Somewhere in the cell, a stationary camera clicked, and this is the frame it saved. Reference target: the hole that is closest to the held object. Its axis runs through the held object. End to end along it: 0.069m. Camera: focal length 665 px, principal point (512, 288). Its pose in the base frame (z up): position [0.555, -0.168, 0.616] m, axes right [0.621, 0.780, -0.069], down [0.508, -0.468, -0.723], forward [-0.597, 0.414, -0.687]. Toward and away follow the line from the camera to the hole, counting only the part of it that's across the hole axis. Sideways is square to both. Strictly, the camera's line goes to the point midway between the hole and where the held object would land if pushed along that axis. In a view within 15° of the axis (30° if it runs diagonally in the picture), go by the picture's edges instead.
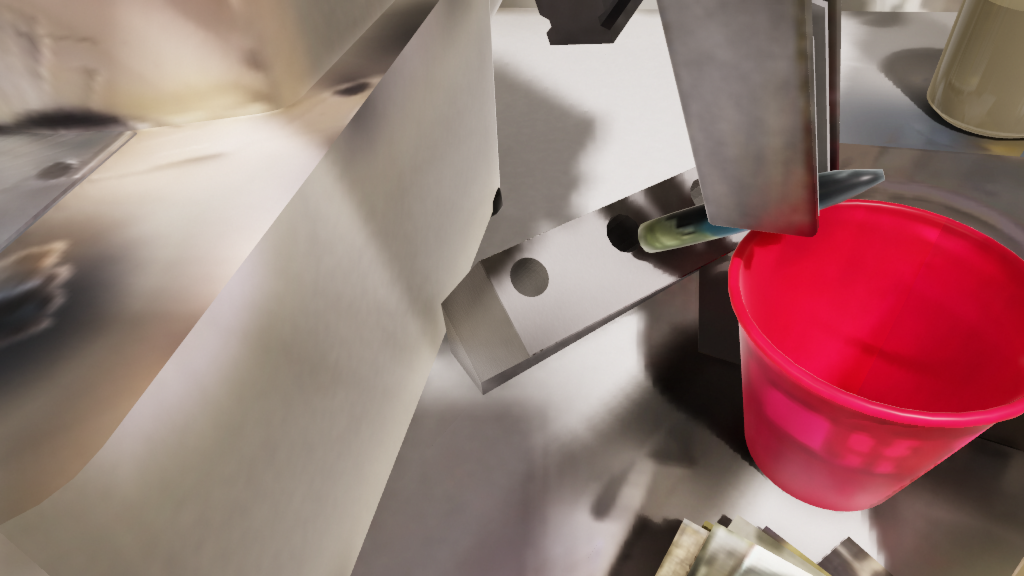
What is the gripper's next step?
Tilt the held object's tail end 15 deg toward the top of the picture and 10 deg to the near side, pivoting on its leading end. Shift the held object 0.54 cm toward the top of the picture. Then push it straight in.
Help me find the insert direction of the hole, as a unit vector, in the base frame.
[-0.60, 0.00, -0.80]
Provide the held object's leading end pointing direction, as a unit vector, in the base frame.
[-0.77, -0.19, -0.61]
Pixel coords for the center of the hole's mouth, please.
(624, 233)
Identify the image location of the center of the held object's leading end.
(648, 237)
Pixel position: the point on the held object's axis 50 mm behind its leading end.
(798, 197)
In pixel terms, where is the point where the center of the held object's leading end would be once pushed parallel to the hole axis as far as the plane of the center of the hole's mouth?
(634, 246)
